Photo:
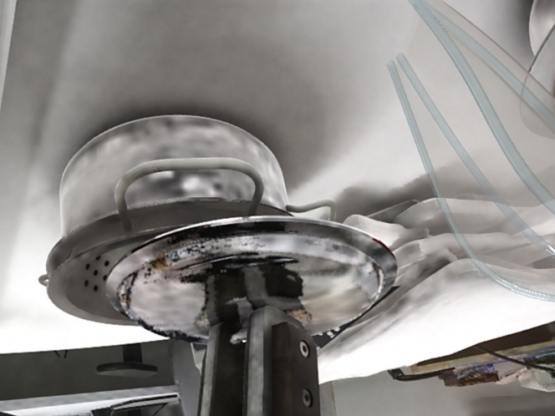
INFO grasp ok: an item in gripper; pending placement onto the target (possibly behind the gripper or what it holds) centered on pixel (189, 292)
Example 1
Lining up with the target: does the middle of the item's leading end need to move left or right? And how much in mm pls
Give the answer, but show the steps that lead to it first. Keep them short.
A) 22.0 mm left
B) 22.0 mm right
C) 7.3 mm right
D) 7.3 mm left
Leading end at (249, 297), target at (189, 292)
Gap along the axis ≈ 9.9 mm
Pushed straight on, it lands at (245, 271)
Its miss has a component of 57.9 px right
Scale that way ≈ 2.63 px/mm
Offset = 57.9 / 2.63 = 22.0 mm
So: A
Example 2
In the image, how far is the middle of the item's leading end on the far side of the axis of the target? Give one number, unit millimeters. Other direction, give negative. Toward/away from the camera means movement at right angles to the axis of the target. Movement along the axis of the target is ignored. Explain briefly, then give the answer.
Leading end at (249, 297), target at (189, 292)
Gap along the axis ≈ 9.9 mm
Pushed straight on, it lands at (245, 271)
Its miss has a component of 11.7 px towards the camera
Scale that way ≈ 0.92 px/mm
Offset = 11.7 / 0.92 = 12.7 mm
So: -12.7
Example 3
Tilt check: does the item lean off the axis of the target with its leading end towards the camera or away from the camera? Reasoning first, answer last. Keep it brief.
Leading end at (249, 297)
10 mm back along its center line: (251, 323)
If it were straight, that would be at (254, 324)
The difference has a component of 0.6 px towards the camera
At about 0.67 px/mm, that's 0.6 / 0.67 = 0.9 mm
Its back end leans asin(0.9 / 10) = 5° that way, so its leading end points away from the camera
So: away
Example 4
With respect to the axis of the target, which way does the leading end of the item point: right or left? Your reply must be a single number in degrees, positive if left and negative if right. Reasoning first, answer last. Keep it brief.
Leading end at (249, 297)
10 mm back along its center line: (251, 323)
If it were straight, that would be at (254, 324)
The difference has a component of 3.2 px left
At about 2.86 px/mm, that's 3.2 / 2.86 = 1.1 mm
Its back end leans asin(1.1 / 10) = 6° that way, so its leading end points right
So: -6
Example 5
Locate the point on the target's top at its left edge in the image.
(62, 311)
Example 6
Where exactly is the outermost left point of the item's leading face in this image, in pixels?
(113, 304)
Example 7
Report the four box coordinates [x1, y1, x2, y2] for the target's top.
[46, 226, 316, 326]
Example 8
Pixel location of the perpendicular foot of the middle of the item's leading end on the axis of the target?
(193, 315)
